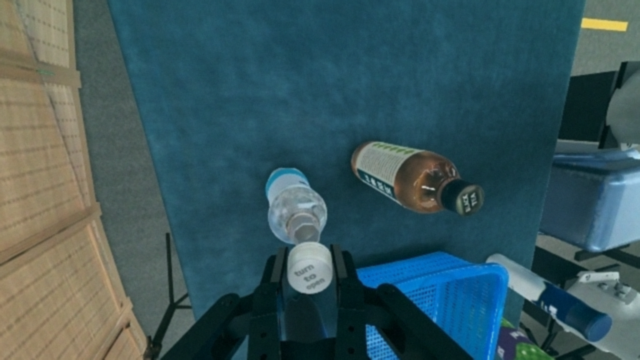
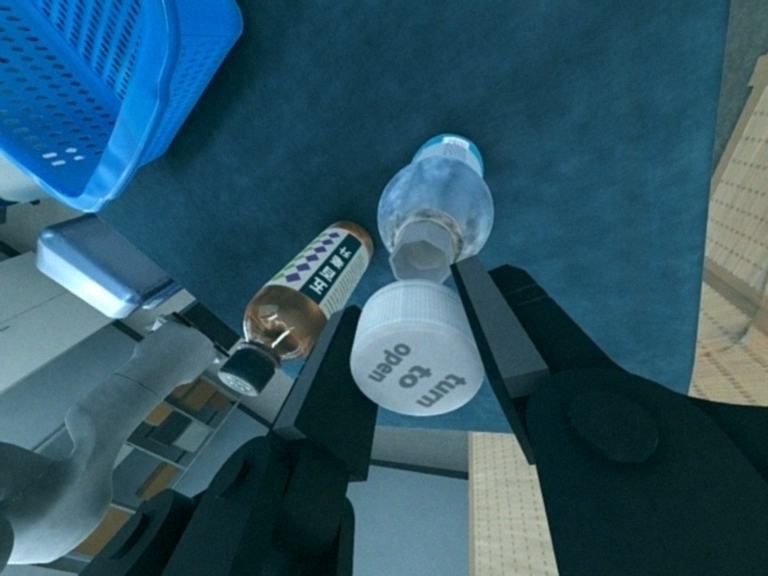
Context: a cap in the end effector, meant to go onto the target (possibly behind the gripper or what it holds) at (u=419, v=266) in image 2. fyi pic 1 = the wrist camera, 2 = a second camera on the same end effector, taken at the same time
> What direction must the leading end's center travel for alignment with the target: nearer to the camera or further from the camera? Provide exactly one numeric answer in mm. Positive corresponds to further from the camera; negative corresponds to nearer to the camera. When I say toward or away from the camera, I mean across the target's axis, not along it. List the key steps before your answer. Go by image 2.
Image 2: leading end at (415, 328), target at (419, 266)
Image 1: leading end at (310, 259), target at (306, 236)
Let g be the gap along the axis, d the offset away from image 2's camera, and s the offset to the right in image 2
s ≈ 3.6 mm
In image 2 it looks 16.9 mm out along the axis: 0.56 g + 0.83 d - 0.03 s = 16.9
In image 1 it looks 16.0 mm out along the axis: 0.5 g - 0.53 d - 0.68 s = 16.0
Solving: g = 34.2 mm, d = -2.6 mm
Final answer: 2.6

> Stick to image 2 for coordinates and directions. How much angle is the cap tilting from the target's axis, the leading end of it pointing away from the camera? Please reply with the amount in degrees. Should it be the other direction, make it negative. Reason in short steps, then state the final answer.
If it were straight, the cap would be seen about 49° from end-on
It's seen about 38° from end-on
Its rear end leans 49 - 38 = 11° nearer to the camera, so its leading end points further from the camera
Final answer: 11

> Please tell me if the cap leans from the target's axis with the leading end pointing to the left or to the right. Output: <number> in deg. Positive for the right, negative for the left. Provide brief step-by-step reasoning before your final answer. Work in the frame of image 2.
Leading end at (415, 328)
10 mm back along its center line: (414, 354)
If it were straight, that would be at (408, 358)
The difference has a component of 4.8 px to the right
At about 4.16 px/mm, that's 4.8 / 4.16 = 1.2 mm
Its rear end leans asin(1.2 / 10) = 7° that way, so its leading end points to the left
Final answer: -7

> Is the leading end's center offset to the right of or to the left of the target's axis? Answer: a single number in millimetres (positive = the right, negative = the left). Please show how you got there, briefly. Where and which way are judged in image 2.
Leading end at (415, 328), target at (419, 266)
Gap along the axis ≈ 34.1 mm
Pushed straight on, it lands at (429, 263)
Its miss has a component of 9.1 px to the right
Scale that way ≈ 2.56 px/mm
Offset = 9.1 / 2.56 = 3.6 mm
Final answer: 3.6
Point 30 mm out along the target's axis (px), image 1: (314, 255)
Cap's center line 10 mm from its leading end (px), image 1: (310, 269)
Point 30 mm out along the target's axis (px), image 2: (404, 319)
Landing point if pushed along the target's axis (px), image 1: (301, 236)

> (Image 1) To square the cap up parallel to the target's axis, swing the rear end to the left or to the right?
Right
